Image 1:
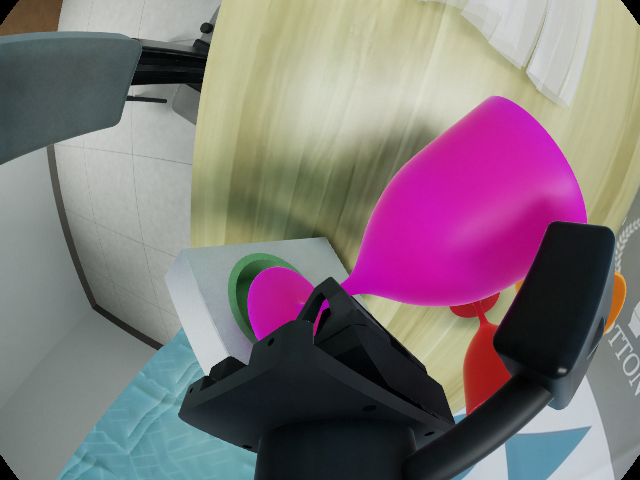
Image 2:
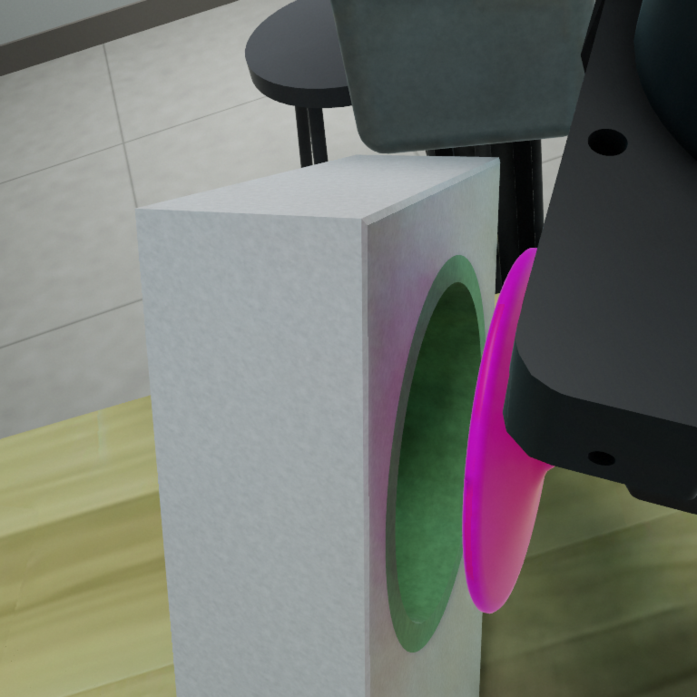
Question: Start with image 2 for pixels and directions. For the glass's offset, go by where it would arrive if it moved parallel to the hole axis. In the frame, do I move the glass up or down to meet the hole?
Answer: down
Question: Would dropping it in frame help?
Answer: Yes
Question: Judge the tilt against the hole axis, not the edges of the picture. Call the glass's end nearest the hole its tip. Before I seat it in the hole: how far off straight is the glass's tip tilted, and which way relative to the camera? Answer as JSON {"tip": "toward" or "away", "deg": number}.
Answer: {"tip": "away", "deg": 2.7}
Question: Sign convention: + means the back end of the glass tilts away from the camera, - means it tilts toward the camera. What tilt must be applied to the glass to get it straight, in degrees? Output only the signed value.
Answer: +2.7
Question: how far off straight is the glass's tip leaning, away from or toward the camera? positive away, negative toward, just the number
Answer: +2.7°
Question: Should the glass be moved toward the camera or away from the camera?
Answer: away from the camera
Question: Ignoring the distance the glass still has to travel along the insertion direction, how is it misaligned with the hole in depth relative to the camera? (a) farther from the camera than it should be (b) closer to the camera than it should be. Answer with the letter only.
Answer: b
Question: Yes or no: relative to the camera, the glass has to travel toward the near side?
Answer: No
